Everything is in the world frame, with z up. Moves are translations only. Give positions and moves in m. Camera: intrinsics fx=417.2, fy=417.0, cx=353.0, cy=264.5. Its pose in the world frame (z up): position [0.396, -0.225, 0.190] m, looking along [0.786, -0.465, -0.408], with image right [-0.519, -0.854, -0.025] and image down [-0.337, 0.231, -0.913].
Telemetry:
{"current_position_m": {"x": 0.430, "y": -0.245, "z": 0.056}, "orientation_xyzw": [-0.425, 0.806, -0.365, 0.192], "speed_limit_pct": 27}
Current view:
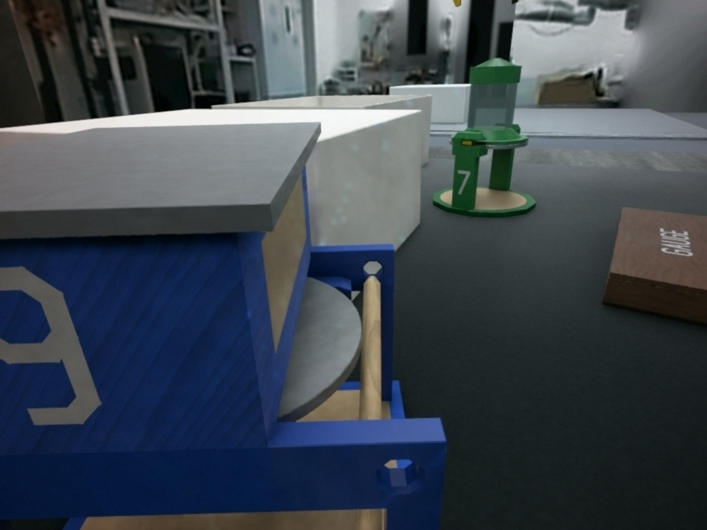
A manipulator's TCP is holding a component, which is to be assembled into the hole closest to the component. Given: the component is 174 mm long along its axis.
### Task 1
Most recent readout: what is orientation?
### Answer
[-0.425, 0.806, -0.365, 0.192]
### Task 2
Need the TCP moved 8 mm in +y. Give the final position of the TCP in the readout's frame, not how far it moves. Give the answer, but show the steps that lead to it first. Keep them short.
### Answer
Now at {"x": 0.430, "y": -0.245, "z": 0.056}
Move by {"x": 0.000, "y": 0.008, "z": 0.000}
x: 0.430 + 0.000 = 0.430
y: -0.245 + 0.008 = -0.237
z: 0.056 + 0.000 = 0.056
So: {"x": 0.430, "y": -0.237, "z": 0.056}
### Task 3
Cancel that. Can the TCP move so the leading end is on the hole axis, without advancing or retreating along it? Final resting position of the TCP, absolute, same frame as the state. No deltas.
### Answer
{"x": 0.430, "y": -0.246, "z": 0.059}
